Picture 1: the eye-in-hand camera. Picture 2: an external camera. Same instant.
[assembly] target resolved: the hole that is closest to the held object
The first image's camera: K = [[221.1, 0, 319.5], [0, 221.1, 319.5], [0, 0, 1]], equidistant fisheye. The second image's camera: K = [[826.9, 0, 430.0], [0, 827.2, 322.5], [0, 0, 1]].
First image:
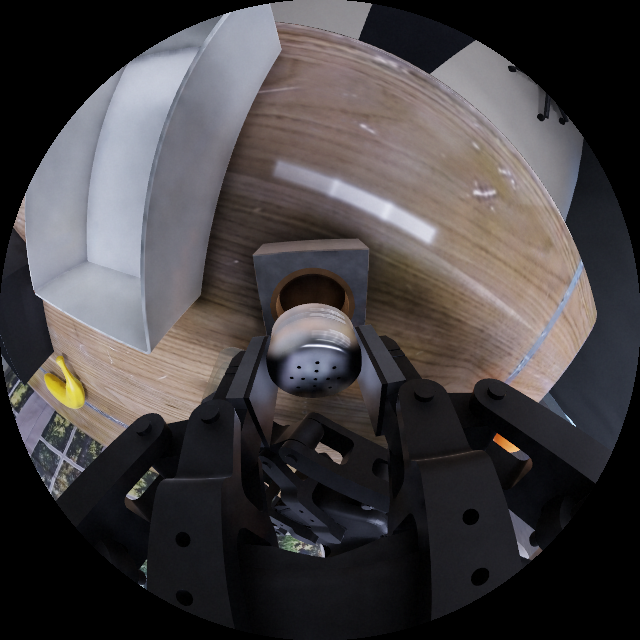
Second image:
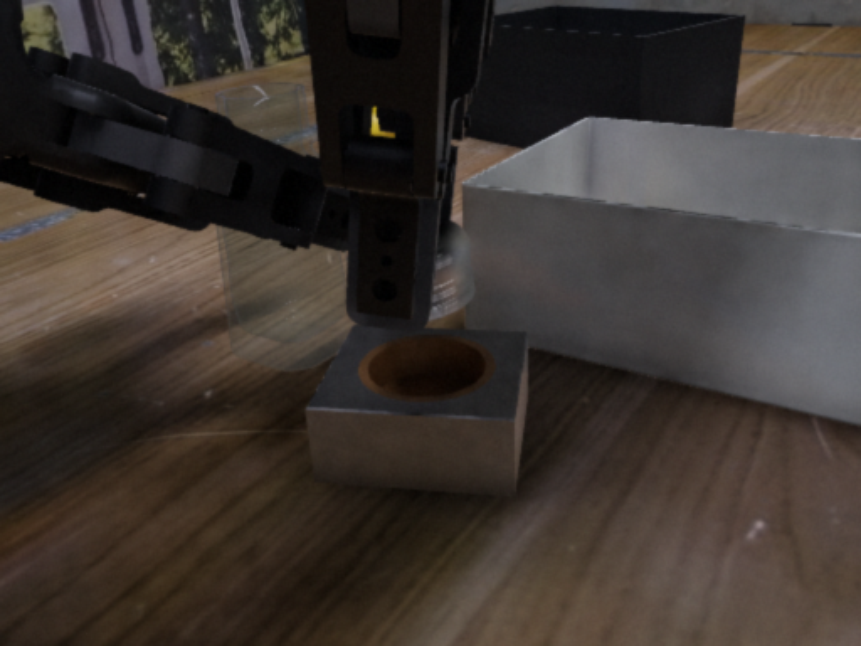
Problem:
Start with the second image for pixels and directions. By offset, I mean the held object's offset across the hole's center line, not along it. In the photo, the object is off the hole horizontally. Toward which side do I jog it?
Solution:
The right side
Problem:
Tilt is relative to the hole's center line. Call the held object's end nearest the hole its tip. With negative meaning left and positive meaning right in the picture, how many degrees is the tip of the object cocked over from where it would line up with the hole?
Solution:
7°
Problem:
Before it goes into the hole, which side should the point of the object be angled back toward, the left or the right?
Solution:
It should be angled back toward the left.
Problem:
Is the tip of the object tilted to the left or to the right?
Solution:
The tip is tilted to the right.
